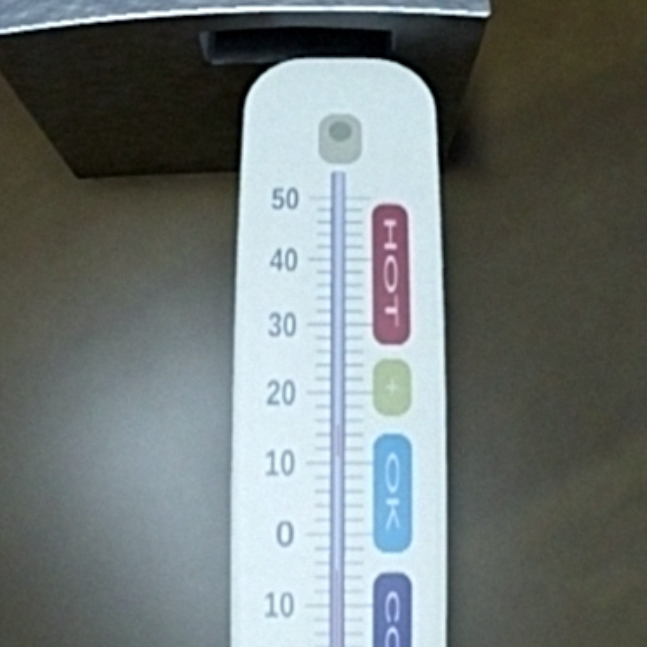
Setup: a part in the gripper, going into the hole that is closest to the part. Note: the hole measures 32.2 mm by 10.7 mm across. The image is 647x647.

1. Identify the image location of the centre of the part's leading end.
[339, 69]
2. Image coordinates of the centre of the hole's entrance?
[297, 44]
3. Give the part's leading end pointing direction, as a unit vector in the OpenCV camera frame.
[0.00, -0.99, 0.12]
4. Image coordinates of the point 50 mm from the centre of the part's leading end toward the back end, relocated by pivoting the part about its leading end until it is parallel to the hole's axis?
[337, 355]
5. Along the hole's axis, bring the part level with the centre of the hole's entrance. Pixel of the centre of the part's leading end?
[340, 56]
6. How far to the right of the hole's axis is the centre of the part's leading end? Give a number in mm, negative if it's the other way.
7.2
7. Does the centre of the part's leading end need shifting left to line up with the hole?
Yes
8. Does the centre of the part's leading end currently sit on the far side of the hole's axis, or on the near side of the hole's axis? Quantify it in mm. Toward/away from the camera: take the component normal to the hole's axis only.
Far side, 3.5 mm
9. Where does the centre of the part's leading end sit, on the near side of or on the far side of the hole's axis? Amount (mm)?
Far side, 3.5 mm
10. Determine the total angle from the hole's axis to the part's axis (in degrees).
0°
